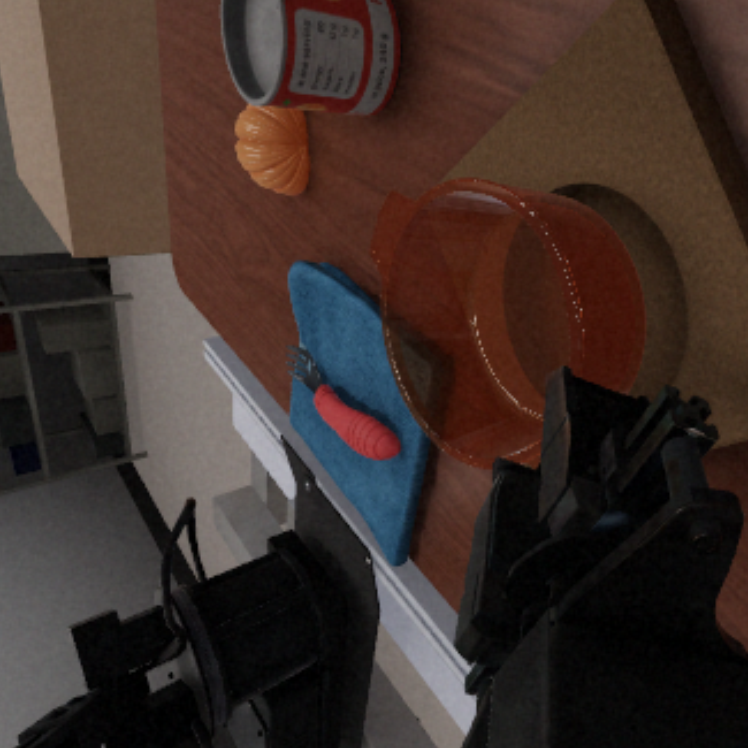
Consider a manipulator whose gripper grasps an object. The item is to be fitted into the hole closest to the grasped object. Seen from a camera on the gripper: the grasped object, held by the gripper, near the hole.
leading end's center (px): (550,315)
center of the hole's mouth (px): (583,310)
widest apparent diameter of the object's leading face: 234 px
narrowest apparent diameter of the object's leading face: 174 px
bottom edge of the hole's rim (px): (607,429)
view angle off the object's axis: 42°
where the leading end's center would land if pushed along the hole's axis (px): (572,311)
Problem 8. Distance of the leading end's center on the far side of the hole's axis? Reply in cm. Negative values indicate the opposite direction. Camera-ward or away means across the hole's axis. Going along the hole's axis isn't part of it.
0.5
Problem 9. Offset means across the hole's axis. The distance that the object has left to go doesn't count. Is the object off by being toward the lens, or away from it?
Away from the lens, 5 mm.
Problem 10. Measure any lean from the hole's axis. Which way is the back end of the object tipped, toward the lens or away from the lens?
Toward the lens
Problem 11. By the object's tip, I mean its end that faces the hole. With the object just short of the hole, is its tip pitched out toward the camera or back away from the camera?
Back away from the camera
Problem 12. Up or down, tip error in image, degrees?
Down 2°
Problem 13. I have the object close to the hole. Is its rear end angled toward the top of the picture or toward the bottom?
Top
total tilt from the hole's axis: 5°
